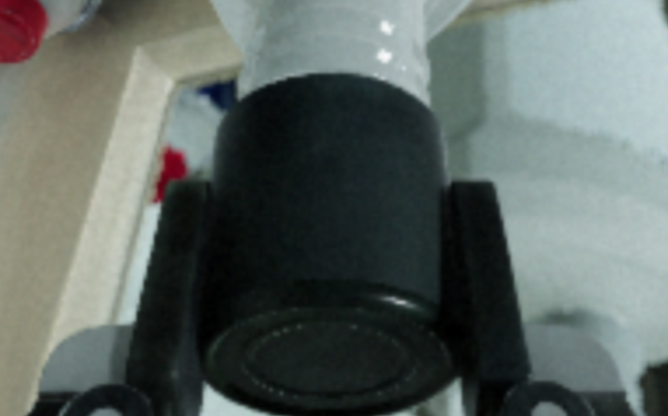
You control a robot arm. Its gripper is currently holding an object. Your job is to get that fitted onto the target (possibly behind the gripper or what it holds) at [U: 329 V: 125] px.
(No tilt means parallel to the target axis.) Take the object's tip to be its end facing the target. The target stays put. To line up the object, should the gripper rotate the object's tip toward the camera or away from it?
Rotate the tip 3° toward the camera.

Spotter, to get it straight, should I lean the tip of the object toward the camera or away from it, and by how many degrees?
Toward the camera, 3°

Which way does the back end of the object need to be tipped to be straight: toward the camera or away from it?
The back end needs to be tipped away from the camera.

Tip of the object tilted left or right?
Left
